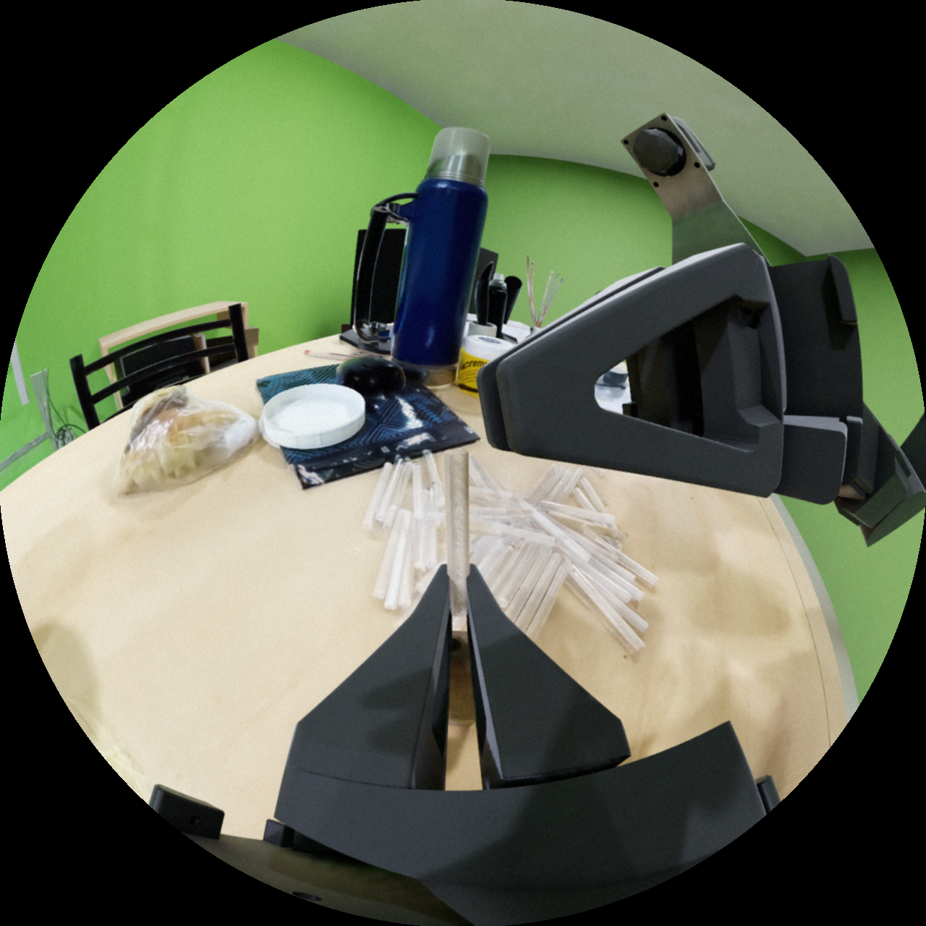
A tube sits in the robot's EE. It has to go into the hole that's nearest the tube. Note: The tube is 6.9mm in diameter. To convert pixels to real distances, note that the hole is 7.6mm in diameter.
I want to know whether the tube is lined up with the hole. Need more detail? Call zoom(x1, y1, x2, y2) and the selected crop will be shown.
zoom(360, 510, 550, 700)
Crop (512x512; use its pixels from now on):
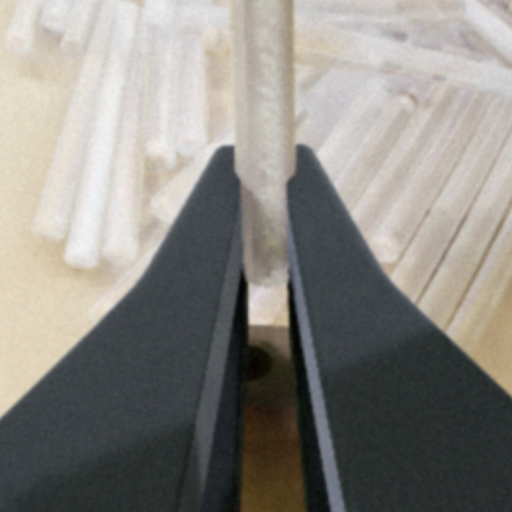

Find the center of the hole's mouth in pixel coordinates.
(243, 362)

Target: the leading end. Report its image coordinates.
(268, 272)

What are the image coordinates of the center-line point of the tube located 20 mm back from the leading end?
(264, 136)

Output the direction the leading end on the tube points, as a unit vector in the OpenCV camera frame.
[0.02, 0.97, 0.23]

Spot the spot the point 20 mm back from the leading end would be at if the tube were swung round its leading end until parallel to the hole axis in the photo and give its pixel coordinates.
(269, 131)

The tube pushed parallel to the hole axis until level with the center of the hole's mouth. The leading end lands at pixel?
(268, 361)

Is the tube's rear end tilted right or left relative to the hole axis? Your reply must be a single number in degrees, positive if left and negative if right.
+1

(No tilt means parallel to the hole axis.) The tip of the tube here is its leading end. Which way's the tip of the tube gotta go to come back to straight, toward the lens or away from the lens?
Toward

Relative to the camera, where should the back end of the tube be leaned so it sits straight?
Away from the camera
